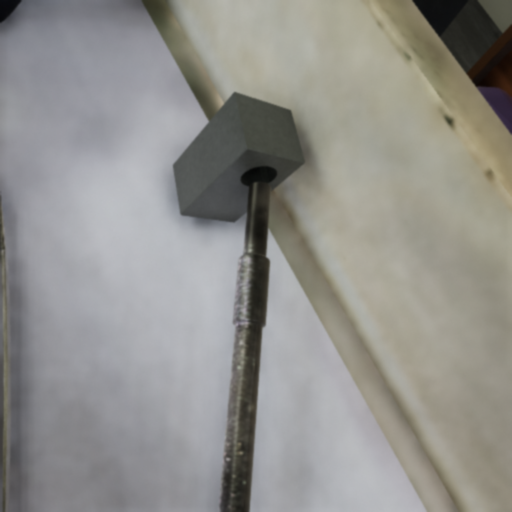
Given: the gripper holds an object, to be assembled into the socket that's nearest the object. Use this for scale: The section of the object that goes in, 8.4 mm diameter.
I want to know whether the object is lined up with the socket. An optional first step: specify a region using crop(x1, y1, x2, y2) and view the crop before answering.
crop(220, 140, 360, 280)
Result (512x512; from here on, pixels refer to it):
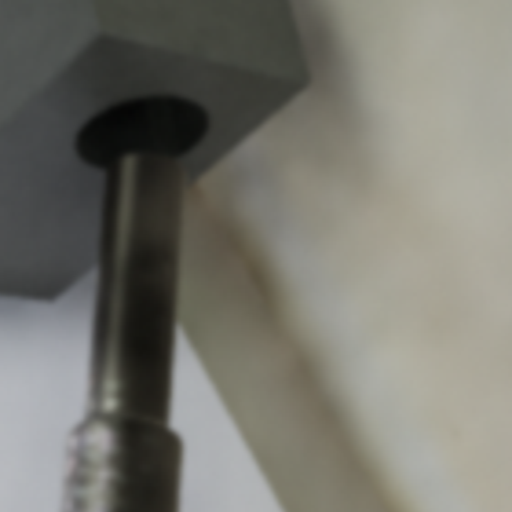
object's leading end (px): (146, 173)
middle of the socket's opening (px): (142, 134)
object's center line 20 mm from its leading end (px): (132, 347)
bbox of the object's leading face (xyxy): [106, 151, 187, 193]
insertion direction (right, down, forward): [-0.19, -0.91, 0.37]
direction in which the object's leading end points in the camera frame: [0.07, -0.92, 0.39]
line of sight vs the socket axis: 60°
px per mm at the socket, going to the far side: 5.0
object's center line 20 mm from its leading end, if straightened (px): (186, 345)
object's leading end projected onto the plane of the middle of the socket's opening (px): (141, 148)
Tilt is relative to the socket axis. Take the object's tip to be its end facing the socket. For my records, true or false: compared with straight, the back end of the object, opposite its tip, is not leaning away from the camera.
True
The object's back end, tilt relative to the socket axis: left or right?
left
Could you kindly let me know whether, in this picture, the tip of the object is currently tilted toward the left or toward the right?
The tip is tilted toward the right.
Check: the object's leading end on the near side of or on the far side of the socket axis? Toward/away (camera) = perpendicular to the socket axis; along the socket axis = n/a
far side
